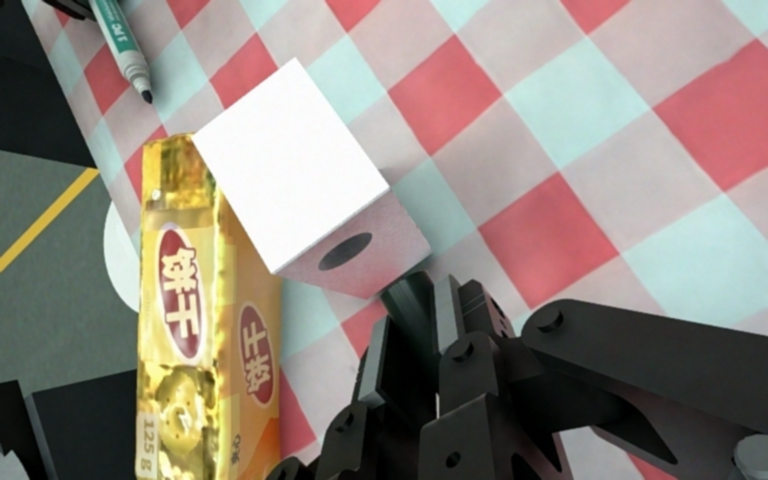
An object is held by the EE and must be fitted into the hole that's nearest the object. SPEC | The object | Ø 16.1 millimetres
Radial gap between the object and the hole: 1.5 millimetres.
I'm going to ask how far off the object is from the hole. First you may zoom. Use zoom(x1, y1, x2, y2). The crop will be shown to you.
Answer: zoom(260, 150, 450, 340)
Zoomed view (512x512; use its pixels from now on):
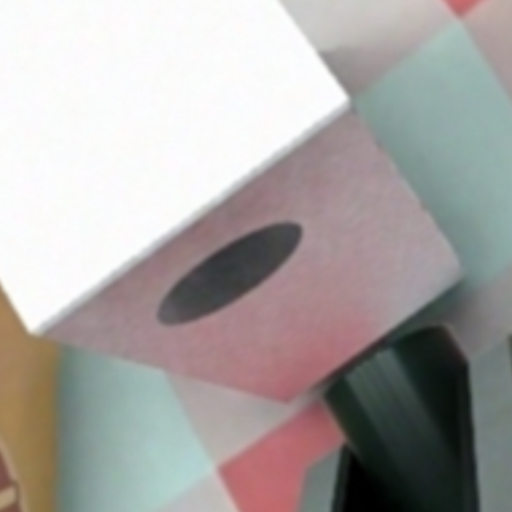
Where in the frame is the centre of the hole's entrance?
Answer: (231, 274)
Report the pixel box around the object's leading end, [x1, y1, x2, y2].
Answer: [319, 320, 447, 400]
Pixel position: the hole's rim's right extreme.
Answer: (301, 227)
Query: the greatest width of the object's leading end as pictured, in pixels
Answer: 148 px
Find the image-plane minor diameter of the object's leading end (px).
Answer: 26 px
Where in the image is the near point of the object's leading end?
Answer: (378, 348)
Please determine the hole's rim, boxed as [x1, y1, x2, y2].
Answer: [157, 222, 302, 325]
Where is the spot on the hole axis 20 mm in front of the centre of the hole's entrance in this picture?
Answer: (328, 422)
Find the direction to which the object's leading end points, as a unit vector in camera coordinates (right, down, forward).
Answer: [-0.50, -0.82, 0.27]
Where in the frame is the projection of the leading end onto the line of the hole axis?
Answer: (316, 404)
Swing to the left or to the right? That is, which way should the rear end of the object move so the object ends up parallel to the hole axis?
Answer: right
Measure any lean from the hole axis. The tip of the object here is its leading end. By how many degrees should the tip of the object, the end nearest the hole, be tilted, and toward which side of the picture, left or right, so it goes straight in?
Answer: 4° to the left
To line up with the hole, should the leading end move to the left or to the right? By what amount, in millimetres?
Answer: left, 8.7 mm
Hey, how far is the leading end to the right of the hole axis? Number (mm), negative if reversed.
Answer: 8.7
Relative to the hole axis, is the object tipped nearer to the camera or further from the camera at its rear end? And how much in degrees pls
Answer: further, 1 deg
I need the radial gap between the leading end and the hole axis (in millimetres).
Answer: 8.8 mm
